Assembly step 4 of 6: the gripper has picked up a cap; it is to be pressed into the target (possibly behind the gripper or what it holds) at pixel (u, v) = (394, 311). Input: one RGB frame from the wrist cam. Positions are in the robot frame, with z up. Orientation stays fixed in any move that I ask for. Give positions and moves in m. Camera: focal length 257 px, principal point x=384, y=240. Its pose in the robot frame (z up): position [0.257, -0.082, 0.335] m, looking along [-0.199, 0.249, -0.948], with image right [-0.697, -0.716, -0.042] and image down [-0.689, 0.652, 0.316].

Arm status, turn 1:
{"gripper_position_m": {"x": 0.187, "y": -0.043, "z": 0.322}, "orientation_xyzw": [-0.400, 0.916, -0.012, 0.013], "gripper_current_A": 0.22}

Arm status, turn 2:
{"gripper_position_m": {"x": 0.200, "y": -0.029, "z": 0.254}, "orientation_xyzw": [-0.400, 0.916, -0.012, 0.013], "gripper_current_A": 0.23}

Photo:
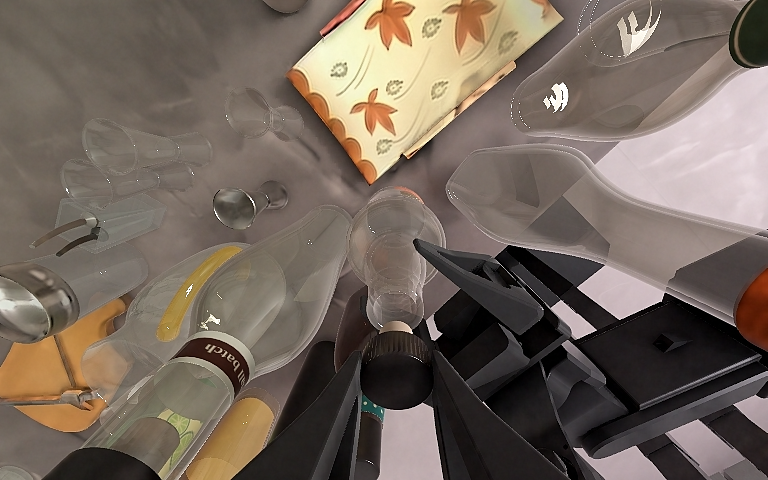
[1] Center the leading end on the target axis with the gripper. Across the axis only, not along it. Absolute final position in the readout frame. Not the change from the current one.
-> {"x": 0.202, "y": -0.030, "z": 0.254}
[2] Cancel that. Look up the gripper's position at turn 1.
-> {"x": 0.187, "y": -0.043, "z": 0.322}
